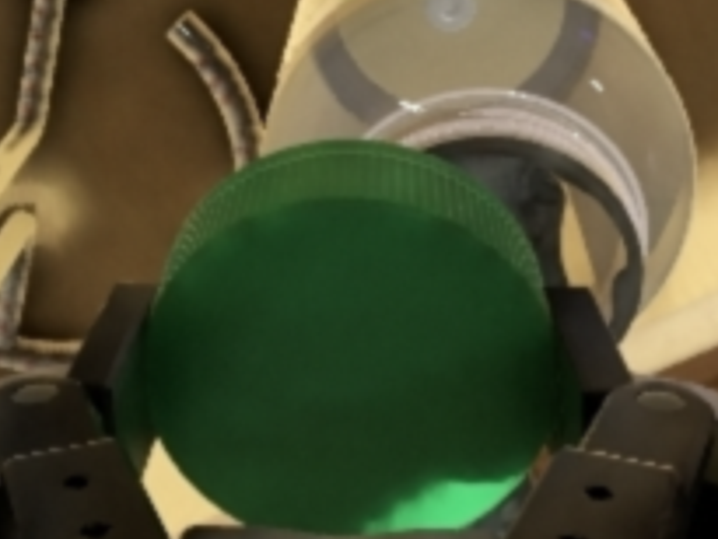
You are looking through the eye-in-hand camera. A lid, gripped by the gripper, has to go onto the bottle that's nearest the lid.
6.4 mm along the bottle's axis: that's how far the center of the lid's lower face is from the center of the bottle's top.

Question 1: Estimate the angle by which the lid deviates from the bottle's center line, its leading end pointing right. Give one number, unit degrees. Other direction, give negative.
-1
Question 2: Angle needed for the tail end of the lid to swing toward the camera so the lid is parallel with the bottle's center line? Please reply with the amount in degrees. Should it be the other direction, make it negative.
1
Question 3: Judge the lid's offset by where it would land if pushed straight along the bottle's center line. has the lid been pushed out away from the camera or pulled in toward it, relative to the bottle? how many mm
pushed out away from the camera, 2.1 mm
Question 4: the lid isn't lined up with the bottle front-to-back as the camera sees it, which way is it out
back, away from the camera
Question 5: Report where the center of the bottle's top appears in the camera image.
(486, 278)
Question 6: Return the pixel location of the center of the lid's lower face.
(351, 313)
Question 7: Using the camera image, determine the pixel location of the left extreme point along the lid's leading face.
(162, 316)
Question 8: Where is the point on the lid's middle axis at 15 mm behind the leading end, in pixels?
(349, 370)
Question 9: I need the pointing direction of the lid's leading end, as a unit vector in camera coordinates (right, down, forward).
[0.06, -0.33, 0.94]
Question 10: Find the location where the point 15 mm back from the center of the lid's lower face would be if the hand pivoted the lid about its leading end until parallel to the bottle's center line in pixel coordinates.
(347, 368)
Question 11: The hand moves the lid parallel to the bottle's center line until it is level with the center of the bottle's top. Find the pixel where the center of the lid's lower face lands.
(353, 291)
